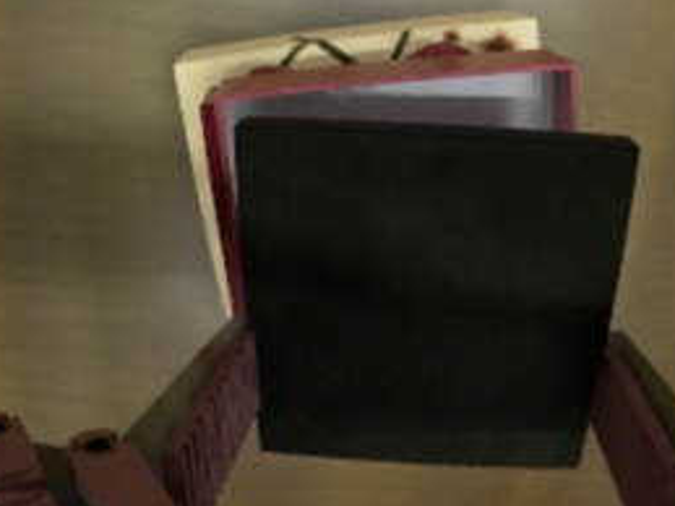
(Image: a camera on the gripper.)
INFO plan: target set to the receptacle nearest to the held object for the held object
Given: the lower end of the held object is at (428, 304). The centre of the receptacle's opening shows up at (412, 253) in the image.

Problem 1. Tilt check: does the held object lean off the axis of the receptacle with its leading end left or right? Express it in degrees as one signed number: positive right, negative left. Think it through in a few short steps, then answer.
Leading end at (428, 304)
10 mm back along its center line: (426, 328)
If it were straight, that would be at (437, 327)
The difference has a component of 10.1 px left
At about 4.92 px/mm, that's 10.1 / 4.92 = 2.1 mm
Its rear end leans asin(2.1 / 10) = 12° that way, so its leading end points right
=> 12
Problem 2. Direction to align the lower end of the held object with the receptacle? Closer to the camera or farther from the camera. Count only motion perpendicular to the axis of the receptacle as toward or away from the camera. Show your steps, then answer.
Leading end at (428, 304), receptacle at (412, 253)
Gap along the axis ≈ 18.5 mm
Pushed straight in, it lands at (414, 266)
Its miss has a component of 13.0 px farther from the camera
Scale that way ≈ 3.73 px/mm
Offset = 13.0 / 3.73 = 3.5 mm
=> closer
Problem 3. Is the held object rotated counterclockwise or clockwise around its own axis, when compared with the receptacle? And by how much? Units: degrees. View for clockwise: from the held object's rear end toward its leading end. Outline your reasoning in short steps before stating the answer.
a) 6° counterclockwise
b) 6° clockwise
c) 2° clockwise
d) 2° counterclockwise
Across its leading end, its midline runs from (253, 292) to (603, 311)
Matched to the receptacle, that would run from (255, 307) to (605, 297)
So it's rolled about 6° clockwise
=> b
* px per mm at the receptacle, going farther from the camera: 3.8
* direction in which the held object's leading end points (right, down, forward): [0.04, -0.39, 0.92]
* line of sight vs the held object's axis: 30°
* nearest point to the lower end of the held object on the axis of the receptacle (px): (426, 289)
